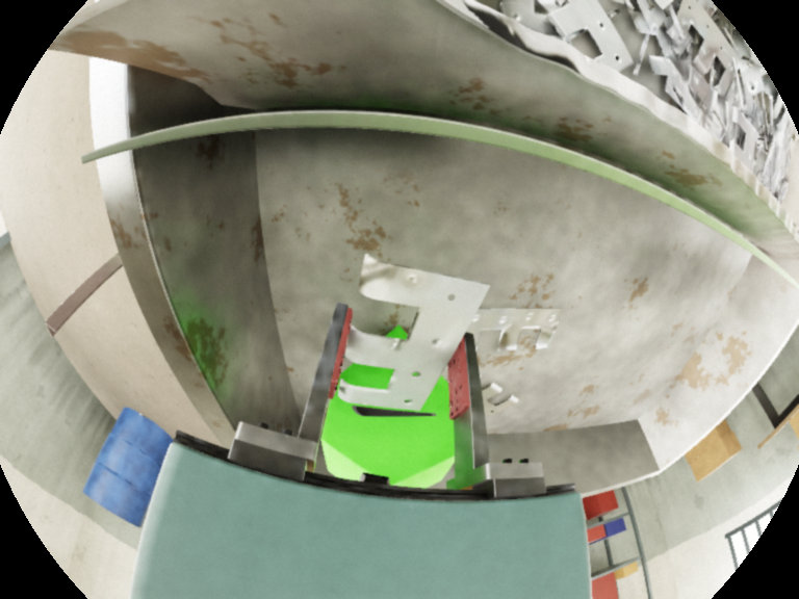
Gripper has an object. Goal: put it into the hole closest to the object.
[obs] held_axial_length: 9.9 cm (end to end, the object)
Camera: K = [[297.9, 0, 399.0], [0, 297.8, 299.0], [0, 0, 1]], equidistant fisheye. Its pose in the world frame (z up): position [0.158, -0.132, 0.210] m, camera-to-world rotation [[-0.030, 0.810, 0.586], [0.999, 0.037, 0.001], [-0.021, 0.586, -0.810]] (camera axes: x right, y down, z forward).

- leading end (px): (379, 405)
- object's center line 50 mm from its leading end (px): (399, 354)
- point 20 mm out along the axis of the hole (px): (397, 398)
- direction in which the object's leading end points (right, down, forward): [-0.25, 0.76, 0.60]
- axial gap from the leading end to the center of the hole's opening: 25.0 mm
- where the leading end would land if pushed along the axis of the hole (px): (376, 425)
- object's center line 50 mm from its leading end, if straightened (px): (386, 349)
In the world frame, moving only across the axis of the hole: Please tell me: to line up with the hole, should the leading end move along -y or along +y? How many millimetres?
+y, 11.2 mm
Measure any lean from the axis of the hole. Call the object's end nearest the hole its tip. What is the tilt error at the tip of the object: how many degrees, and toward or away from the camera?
2° away from the camera
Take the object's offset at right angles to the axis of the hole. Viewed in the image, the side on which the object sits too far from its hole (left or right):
Left
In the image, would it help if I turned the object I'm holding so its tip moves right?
Yes
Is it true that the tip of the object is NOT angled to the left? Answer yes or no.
no
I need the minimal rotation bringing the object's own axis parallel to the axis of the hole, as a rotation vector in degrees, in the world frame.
[0, -2, 8]
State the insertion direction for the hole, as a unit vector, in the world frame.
[1.00, -0.09, 0.00]
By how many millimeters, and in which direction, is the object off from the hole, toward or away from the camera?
10.6 mm toward the camera
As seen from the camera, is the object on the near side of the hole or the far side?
near
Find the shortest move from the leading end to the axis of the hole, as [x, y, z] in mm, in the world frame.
[1.0, 11.2, -9.7]
